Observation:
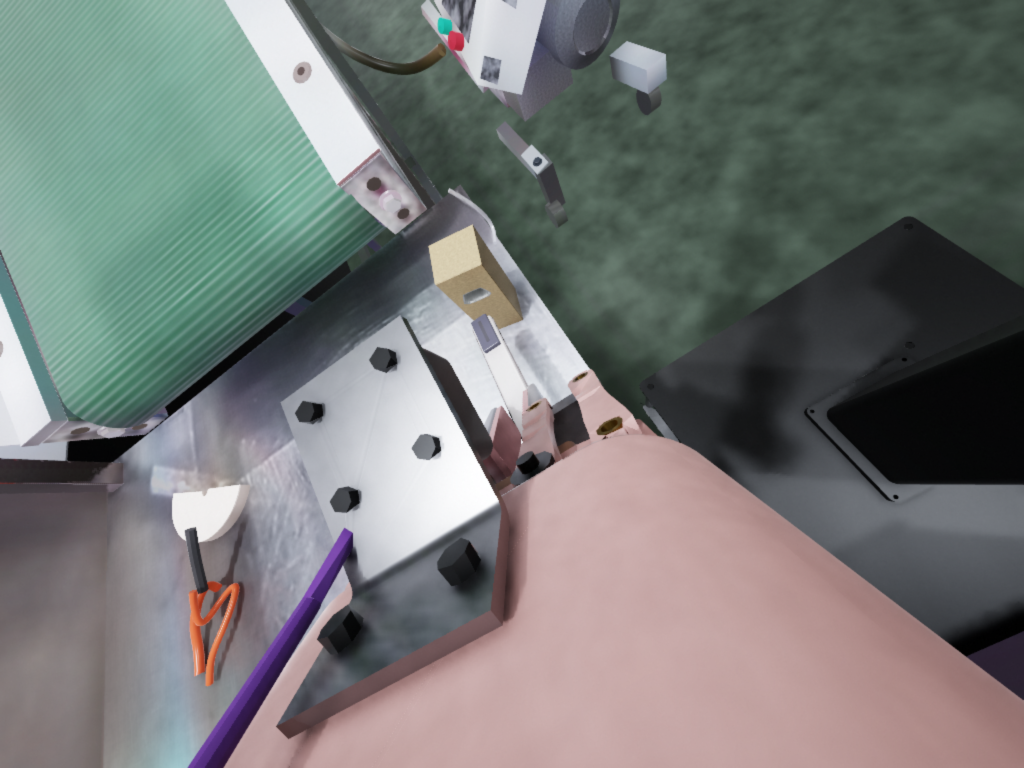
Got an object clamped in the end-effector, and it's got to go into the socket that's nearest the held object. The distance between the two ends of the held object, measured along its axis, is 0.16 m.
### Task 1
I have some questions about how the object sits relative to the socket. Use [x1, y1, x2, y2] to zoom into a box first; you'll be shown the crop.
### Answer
[370, 250, 560, 440]
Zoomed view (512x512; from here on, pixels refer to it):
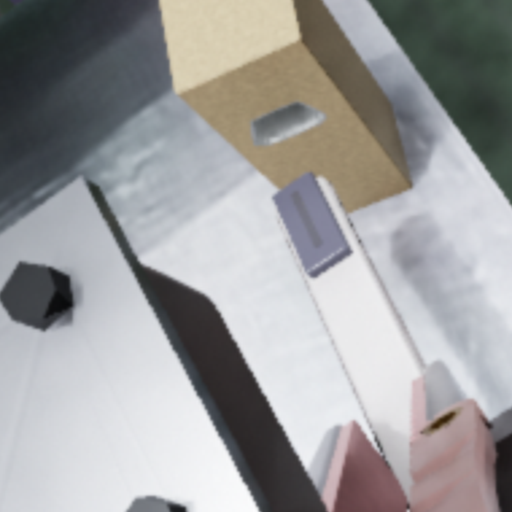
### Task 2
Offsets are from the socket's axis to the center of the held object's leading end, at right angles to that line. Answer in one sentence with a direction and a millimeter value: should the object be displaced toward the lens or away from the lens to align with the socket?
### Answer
It should be displaced 3.0 mm away from the lens.
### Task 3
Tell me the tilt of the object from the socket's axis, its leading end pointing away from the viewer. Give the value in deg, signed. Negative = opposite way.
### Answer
14.3
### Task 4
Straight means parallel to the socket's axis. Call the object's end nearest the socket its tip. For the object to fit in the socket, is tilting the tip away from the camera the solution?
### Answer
No
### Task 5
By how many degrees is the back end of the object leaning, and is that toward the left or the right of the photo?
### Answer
9.7°, toward the right.
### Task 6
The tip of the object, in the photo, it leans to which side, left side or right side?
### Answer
left
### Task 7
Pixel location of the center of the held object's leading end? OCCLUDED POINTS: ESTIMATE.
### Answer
(297, 192)
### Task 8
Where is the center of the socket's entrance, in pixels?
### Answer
(283, 123)
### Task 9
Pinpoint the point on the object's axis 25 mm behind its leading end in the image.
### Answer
(330, 261)
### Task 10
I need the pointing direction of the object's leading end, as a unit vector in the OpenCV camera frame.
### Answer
[-0.36, -0.76, 0.55]
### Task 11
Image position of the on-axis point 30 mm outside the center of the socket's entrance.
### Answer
(304, 222)
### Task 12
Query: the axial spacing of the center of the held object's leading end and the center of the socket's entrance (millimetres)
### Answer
22.9
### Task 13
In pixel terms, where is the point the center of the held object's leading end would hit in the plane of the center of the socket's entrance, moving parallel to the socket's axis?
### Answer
(281, 117)
